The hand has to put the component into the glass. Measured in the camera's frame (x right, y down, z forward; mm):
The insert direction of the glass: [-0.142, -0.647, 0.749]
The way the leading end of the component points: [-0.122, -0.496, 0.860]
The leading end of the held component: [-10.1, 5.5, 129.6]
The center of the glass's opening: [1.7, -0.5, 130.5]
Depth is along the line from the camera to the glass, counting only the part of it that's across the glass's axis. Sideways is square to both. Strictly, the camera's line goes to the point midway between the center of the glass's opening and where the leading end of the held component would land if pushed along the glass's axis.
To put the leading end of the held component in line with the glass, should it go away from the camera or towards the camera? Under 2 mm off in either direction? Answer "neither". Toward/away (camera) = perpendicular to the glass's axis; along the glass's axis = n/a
Towards
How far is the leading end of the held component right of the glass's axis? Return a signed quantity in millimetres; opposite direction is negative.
-13
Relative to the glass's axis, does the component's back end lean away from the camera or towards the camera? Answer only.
Towards
